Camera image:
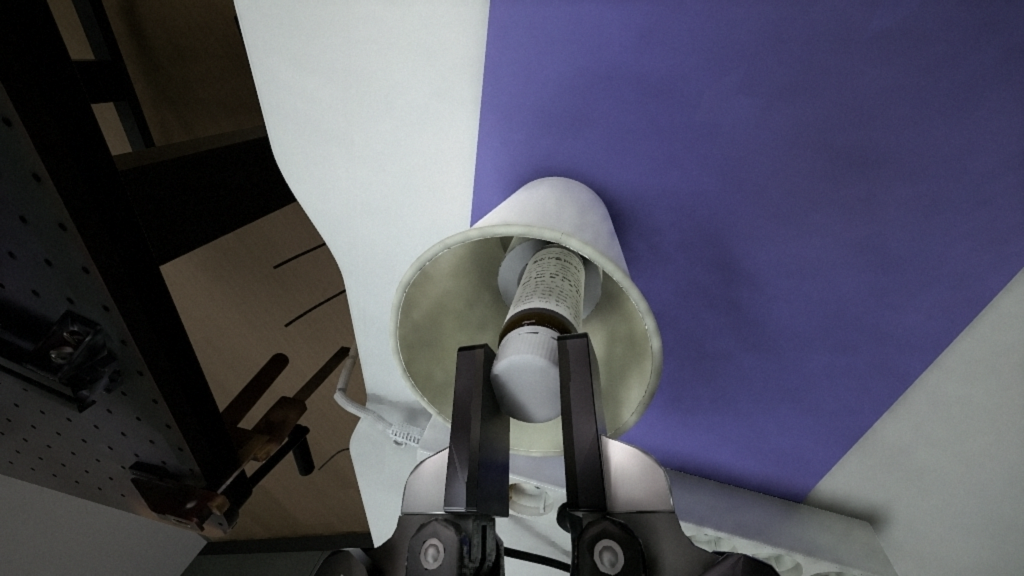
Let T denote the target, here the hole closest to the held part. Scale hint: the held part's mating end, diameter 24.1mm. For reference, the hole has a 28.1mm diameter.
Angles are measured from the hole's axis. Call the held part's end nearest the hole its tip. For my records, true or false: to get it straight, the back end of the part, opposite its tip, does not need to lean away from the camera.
False
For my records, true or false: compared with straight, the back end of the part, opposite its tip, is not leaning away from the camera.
True
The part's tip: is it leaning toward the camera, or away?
away
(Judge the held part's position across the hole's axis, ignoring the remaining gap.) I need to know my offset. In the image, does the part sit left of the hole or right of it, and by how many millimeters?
Right of it, 1.7 mm
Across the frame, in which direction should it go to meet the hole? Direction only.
left
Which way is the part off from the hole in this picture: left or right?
right
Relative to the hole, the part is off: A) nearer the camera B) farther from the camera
A
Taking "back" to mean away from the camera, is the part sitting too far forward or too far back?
too far forward
